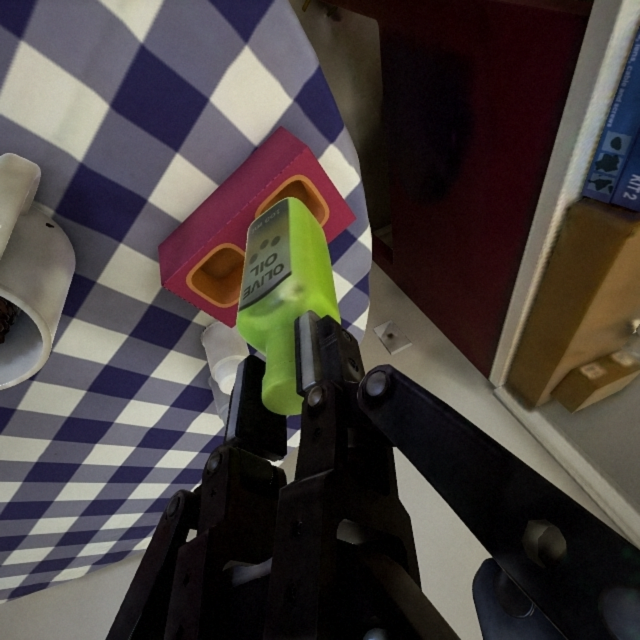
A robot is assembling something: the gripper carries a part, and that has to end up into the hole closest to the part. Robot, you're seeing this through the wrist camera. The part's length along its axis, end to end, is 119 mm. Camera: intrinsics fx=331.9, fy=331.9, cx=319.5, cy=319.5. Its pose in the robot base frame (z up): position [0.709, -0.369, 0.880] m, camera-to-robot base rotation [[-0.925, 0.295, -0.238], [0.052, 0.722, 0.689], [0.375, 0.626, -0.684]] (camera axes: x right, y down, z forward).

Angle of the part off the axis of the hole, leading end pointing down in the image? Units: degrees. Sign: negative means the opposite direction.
-1

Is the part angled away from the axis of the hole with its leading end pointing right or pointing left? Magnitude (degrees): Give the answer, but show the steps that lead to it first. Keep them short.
Leading end at (287, 233)
50 mm back along its center line: (291, 282)
If it were straight, that would be at (317, 277)
The difference has a component of 24.9 px left
At about 1.9 px/mm, that's 24.9 / 1.9 = 13.1 mm
Its tail end leans asin(13.1 / 50) = 15° that way, so its leading end points right
Answer: 15 degrees right

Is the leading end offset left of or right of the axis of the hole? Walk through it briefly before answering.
Leading end at (287, 233), hole at (293, 215)
Gap along the axis ≈ 32.0 mm
Pushed straight in, it lands at (272, 212)
Its miss has a component of 21.0 px left
Scale that way ≈ 1.41 px/mm
Offset = 21.0 / 1.41 = 14.9 mm
Answer: Left

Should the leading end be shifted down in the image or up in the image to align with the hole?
Down

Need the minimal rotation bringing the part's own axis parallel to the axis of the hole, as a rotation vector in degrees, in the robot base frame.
[0, -15, 0]

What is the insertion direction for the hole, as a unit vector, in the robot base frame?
[0.00, 0.00, -1.00]

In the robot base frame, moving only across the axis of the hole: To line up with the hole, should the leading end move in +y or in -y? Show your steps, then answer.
Move right ≈ 14.9 mm, along [-1.00, 0.06, 0.00]
Move down in the image ≈ 4.9 mm, along [0.06, 1.00, 0.00]
y: 14.9 × 0.06 + 4.9 × 1.0 = 5.8 mm
Answer: +y

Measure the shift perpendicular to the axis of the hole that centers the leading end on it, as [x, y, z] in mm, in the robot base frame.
[-14.6, 5.7, 0.0]
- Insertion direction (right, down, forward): [-0.38, -0.63, 0.68]
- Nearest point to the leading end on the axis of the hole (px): (309, 236)
